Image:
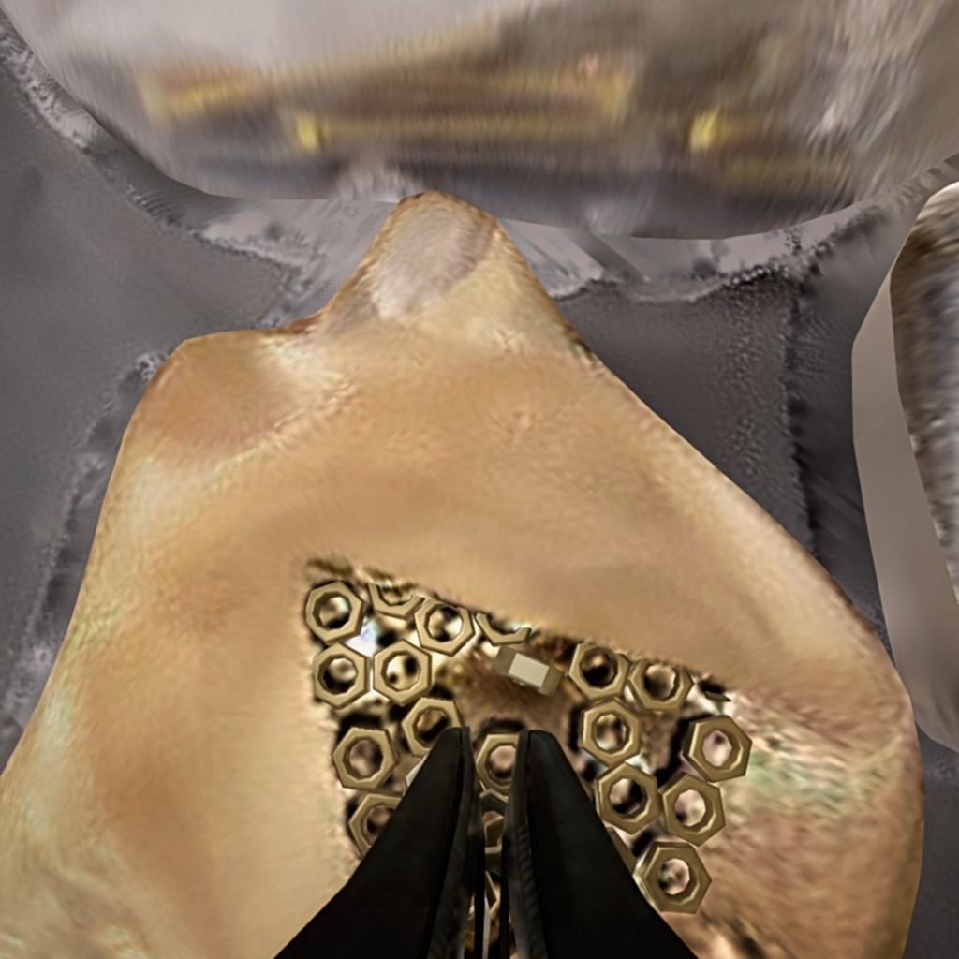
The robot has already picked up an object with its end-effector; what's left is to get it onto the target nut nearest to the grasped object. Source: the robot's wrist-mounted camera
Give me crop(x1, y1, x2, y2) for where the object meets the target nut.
crop(350, 589, 720, 959)
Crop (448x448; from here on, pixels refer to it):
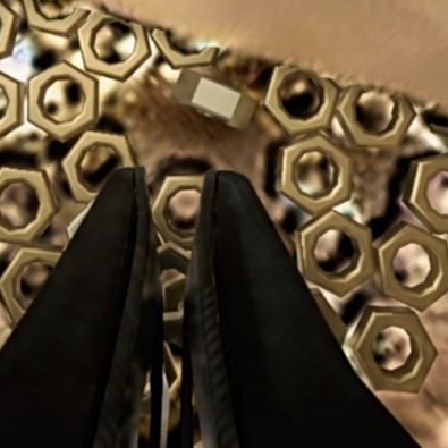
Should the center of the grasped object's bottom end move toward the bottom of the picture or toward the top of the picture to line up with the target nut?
Down
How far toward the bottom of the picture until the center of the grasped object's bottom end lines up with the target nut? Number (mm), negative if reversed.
9.0
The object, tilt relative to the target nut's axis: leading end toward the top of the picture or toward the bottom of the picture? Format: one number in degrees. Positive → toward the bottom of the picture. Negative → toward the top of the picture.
-3
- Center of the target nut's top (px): (135, 372)
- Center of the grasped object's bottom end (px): (169, 287)
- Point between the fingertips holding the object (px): (169, 226)
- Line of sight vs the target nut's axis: 12°
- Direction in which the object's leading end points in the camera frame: [0.02, 0.21, 0.98]
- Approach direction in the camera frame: [0.00, 0.26, 0.97]
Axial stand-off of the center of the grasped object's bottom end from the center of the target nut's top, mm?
Can't tell exactly when looking along the axis: about 0 to 8 mm. A side view would help.
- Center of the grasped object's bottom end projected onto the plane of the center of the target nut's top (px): (168, 280)
